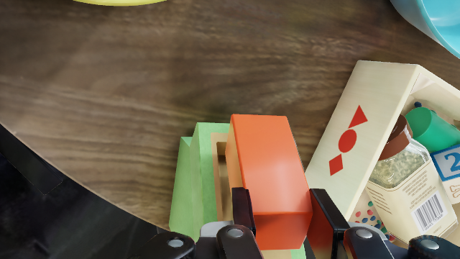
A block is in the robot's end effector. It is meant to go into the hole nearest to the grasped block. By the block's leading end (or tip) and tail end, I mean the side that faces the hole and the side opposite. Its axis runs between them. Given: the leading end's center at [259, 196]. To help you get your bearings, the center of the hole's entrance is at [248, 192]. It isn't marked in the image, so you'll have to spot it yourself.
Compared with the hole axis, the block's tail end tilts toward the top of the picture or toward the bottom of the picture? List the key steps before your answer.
Leading end at [259, 196]
20 mm back along its center line: [267, 171]
If it were straight, that would be at [271, 181]
The difference has a component of 10.5 px toward the top of the picture
At about 1.98 px/mm, that's 10.5 / 1.98 = 5.3 mm
Its tail end leans asin(5.3 / 20) = 15° that way, so its leading end points toward the bottom of the picture
Answer: Up
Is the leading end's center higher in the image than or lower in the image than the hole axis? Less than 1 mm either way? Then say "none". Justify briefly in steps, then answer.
Leading end at [259, 196], hole at [248, 192]
Gap along the axis ≈ 9.8 mm
Pushed straight in, it lands at [253, 203]
Its miss has a component of 10.6 px toward the bottom of the picture
Scale that way ≈ 1.79 px/mm
Offset = 10.6 / 1.79 = 5.9 mm
Answer: Lower
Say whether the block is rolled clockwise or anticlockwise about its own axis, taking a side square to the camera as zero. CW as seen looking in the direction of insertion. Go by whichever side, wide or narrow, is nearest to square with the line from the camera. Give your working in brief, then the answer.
Across its leading end, its midline runs from [230, 196] to [286, 196]
Square to the camera, that would run from [231, 187] to [286, 206]
So it's rolled about 24° anticlockwise
Answer: Anticlockwise
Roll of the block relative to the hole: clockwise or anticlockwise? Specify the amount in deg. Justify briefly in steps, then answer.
Across its leading end, its midline runs from [230, 196] to [286, 196]
Matched to the hole, that would run from [230, 197] to [286, 195]
So it's rolled about 2° clockwise
Answer: 2° clockwise
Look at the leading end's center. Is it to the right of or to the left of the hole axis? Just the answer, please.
Right
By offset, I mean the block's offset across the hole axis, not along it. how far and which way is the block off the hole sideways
2.5 mm right
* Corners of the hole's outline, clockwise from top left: [216, 141], [267, 143], [284, 249], [225, 251]
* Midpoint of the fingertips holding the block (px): [276, 207]
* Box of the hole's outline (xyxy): [216, 141, 284, 251]
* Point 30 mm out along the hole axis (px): [265, 169]
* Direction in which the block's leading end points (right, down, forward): [-0.15, 0.72, 0.68]
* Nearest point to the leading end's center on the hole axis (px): [253, 185]
